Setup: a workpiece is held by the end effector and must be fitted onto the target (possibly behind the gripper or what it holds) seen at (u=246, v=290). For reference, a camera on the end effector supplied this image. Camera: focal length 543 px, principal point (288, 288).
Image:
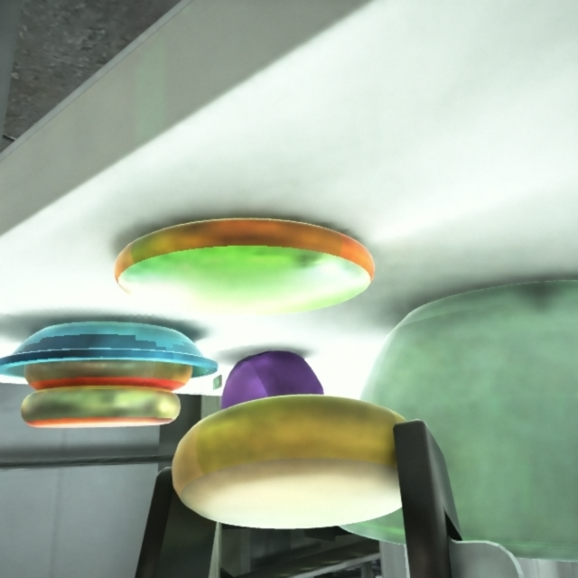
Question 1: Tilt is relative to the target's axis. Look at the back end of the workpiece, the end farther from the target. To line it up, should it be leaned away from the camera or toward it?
Away
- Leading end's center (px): (298, 433)
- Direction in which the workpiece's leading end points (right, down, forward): [-0.04, -0.81, 0.59]
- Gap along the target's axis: 39.7 mm
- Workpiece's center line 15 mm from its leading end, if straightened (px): (299, 492)
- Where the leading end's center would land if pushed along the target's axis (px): (293, 289)
